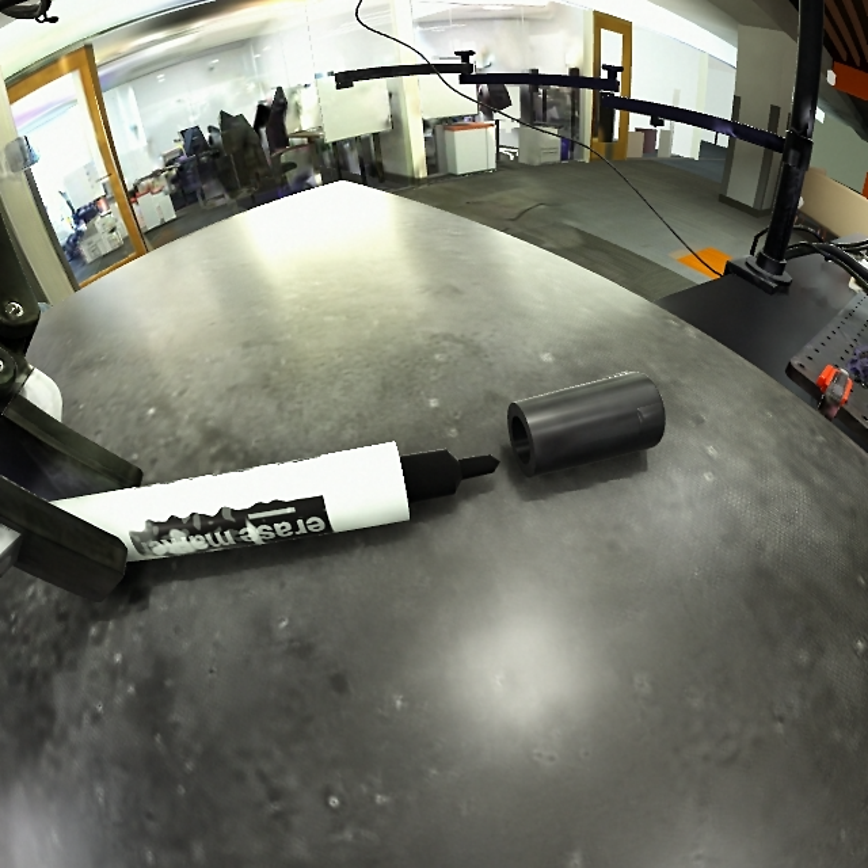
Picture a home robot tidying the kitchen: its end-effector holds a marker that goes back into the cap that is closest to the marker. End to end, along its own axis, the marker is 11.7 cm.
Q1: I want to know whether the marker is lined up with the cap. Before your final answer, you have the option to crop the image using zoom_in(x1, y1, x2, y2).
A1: zoom_in(340, 360, 570, 590)
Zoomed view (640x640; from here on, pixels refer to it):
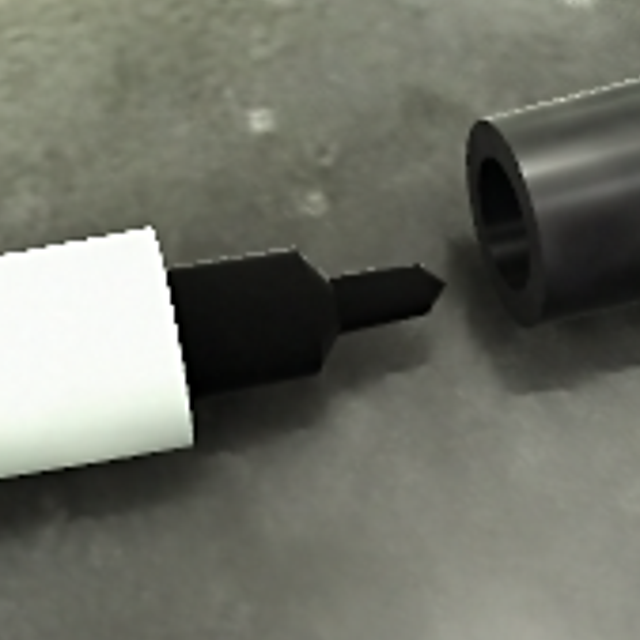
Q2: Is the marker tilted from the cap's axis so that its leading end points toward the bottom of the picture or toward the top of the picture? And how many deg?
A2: Down, 3 degrees
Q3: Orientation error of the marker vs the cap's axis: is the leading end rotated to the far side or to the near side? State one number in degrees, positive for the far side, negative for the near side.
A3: 3
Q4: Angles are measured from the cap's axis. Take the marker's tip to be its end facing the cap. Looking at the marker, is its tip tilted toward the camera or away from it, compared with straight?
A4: away
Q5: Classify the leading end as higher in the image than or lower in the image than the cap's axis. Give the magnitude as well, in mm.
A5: Lower, 3.3 mm
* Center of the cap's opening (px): (503, 224)
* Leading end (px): (446, 283)
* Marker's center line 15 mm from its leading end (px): (251, 321)
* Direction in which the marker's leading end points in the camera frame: [0.97, -0.17, 0.15]
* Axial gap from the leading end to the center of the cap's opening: 5.0 mm
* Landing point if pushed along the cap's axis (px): (508, 268)
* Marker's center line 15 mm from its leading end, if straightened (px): (252, 330)
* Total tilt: 4 degrees
